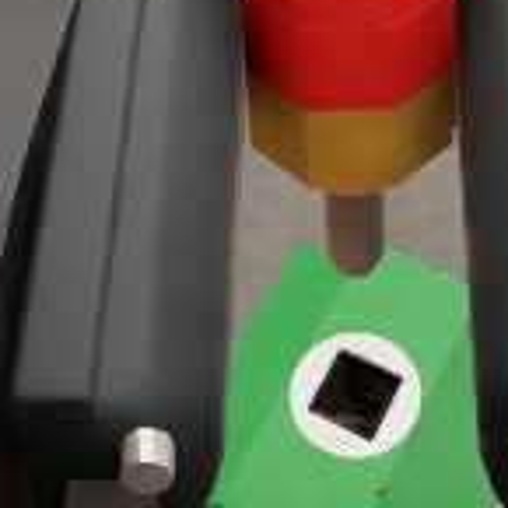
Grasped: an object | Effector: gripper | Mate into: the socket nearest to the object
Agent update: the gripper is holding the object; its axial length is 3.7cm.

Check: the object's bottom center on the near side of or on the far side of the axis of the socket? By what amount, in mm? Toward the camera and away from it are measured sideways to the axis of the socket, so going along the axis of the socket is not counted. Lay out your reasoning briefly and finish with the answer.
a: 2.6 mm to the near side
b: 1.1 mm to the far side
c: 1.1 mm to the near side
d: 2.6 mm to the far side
Bottom at (355, 264), socket at (355, 393)
Gap along the axis ≈ 30.1 mm
Pushed straight in, it lands at (364, 418)
Its miss has a component of 25.4 px to the near side
Scale that way ≈ 9.64 px/mm
Offset = 25.4 / 9.64 = 2.6 mm
So: a
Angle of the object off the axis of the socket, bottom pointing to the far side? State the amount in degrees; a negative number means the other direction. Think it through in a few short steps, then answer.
Bottom at (355, 264)
20 mm back along its center line: (351, 88)
If it were straight, that would be at (348, 135)
The difference has a component of 50.0 px to the far side
At about 10.69 px/mm, that's 50.0 / 10.69 = 4.7 mm
Its tail end leans asin(4.7 / 20) = 14° that way, so its bottom points to the near side
So: -14
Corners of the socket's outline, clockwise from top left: (342, 351), (400, 379), (370, 437), (310, 407)
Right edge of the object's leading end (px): (382, 263)
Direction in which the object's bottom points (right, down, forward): [0.03, 0.83, 0.55]
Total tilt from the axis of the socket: 14°
